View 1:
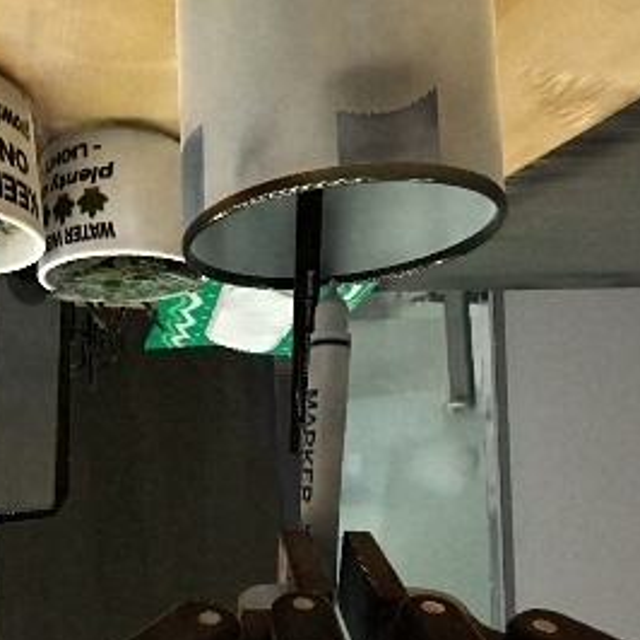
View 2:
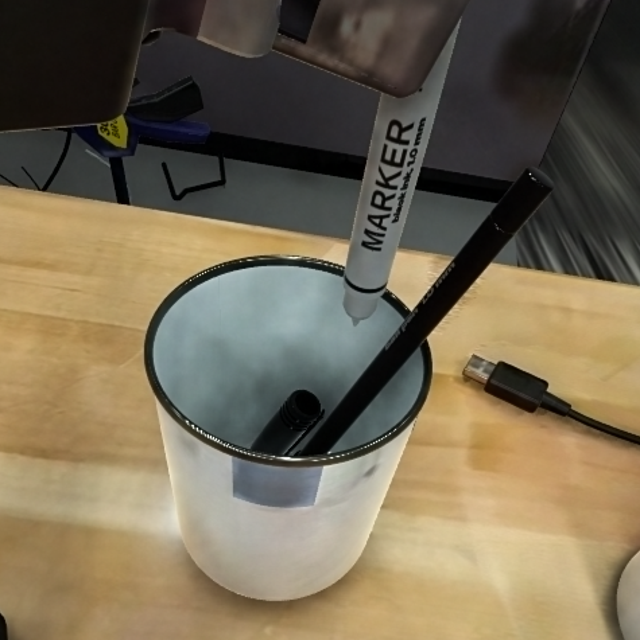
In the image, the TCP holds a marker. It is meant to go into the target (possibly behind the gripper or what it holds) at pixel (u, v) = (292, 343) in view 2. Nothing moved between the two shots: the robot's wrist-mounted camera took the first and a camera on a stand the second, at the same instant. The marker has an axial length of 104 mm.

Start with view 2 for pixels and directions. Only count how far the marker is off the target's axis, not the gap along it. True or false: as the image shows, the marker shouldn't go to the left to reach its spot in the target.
False
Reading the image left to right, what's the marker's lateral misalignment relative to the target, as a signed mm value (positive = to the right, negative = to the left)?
+15 mm
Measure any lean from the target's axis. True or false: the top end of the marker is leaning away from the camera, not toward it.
False
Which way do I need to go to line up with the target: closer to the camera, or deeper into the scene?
Closer to the camera.
